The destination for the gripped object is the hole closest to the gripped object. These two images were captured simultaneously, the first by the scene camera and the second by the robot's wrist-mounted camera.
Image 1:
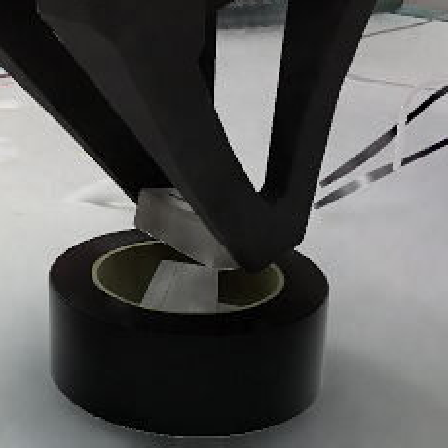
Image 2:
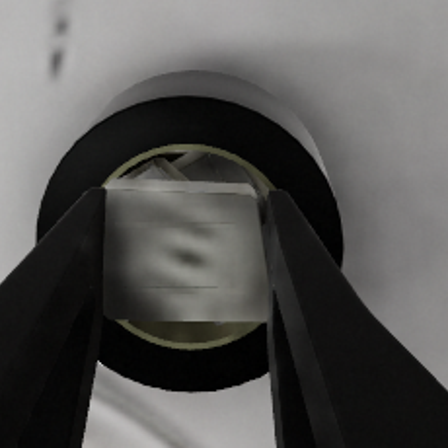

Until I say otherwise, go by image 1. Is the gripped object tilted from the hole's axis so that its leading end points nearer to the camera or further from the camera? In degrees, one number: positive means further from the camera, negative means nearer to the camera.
-6
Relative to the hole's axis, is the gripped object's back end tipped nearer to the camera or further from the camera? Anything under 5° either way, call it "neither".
further
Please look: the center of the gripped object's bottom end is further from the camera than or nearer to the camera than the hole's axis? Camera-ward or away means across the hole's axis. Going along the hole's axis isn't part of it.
further
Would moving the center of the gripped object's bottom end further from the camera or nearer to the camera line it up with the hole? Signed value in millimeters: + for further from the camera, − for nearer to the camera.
-2.6
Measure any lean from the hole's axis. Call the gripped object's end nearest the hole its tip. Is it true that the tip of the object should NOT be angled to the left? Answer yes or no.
yes
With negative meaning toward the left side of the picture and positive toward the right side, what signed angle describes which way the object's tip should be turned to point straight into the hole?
+10°
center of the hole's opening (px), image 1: (187, 273)
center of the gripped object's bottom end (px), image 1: (205, 246)
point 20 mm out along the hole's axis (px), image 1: (189, 180)
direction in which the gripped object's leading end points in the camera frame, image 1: [-0.19, 0.97, 0.17]
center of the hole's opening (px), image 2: (188, 248)
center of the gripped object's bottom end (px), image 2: (188, 239)
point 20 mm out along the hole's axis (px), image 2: (177, 317)
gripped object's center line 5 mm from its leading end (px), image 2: (187, 248)
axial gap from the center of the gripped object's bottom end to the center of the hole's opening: 5.1 mm
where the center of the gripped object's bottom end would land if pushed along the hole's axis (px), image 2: (190, 225)
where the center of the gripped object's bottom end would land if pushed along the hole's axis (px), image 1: (205, 269)
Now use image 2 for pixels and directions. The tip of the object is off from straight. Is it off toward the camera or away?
away
